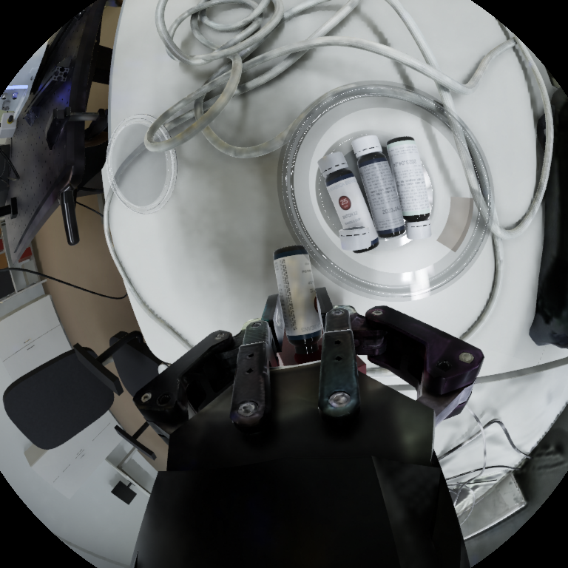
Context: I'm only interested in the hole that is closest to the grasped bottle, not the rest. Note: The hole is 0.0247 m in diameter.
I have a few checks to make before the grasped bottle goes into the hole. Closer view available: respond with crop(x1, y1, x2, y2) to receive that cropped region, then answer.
crop(220, 210, 400, 390)
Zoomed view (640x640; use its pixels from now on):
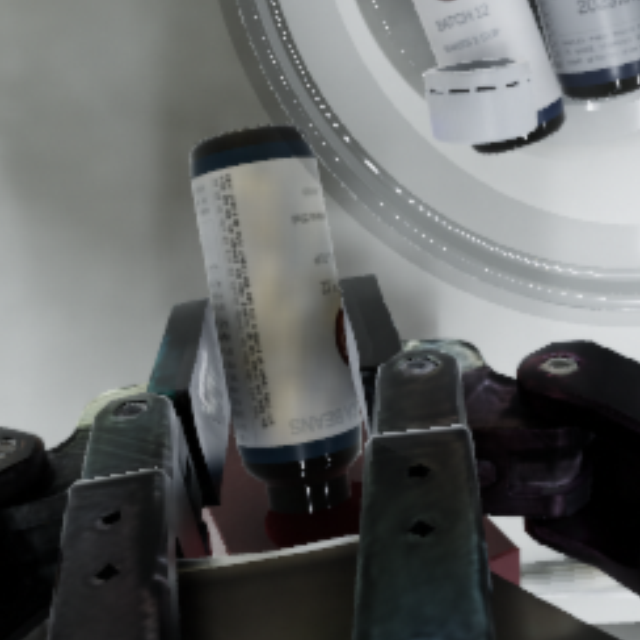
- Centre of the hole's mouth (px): (326, 515)
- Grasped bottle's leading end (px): (310, 499)
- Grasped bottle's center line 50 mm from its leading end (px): (266, 242)
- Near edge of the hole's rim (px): (333, 553)
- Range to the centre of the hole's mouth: 16.5 cm
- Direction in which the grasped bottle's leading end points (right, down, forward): [0.17, 0.98, -0.03]
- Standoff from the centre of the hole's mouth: 0.0047 m
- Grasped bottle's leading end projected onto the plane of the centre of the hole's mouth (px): (313, 519)
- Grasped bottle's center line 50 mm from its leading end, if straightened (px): (265, 255)
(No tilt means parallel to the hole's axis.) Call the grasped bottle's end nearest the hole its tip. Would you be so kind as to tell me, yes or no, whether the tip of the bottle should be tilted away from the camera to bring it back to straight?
Yes
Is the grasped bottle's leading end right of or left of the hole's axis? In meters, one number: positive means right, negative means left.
-0.0026
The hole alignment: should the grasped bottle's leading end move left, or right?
Right
